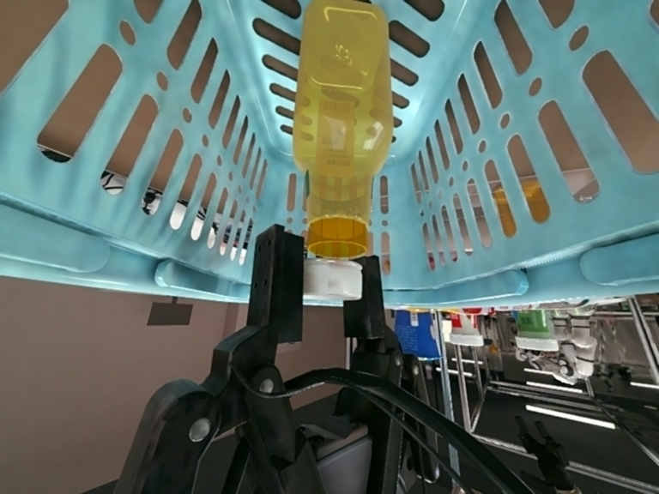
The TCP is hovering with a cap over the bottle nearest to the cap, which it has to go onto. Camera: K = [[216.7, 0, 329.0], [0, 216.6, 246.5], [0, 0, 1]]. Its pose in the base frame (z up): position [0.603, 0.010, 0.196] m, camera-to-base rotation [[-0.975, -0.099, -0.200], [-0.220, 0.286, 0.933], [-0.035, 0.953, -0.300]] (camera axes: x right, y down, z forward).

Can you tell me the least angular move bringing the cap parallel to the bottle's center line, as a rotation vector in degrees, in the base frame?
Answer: [1, 0, 0]

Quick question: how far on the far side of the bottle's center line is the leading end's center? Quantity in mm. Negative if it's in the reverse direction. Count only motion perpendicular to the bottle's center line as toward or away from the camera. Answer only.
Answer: 3

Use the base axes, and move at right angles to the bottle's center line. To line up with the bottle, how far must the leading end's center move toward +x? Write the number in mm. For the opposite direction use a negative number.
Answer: -5

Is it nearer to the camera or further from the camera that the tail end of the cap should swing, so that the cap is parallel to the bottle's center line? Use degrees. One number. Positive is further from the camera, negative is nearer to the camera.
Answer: -1

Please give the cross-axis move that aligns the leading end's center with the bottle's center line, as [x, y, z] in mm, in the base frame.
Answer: [-5.2, -4.0, 0.0]
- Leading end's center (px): x=325, y=266
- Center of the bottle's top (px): x=337, y=250
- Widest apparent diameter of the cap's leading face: 72 px
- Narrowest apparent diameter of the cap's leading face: 15 px
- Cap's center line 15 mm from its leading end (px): x=324, y=294
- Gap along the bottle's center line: 8 mm
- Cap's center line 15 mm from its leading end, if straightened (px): x=324, y=294
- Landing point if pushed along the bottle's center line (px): x=326, y=251
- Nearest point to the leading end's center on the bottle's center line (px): x=336, y=265
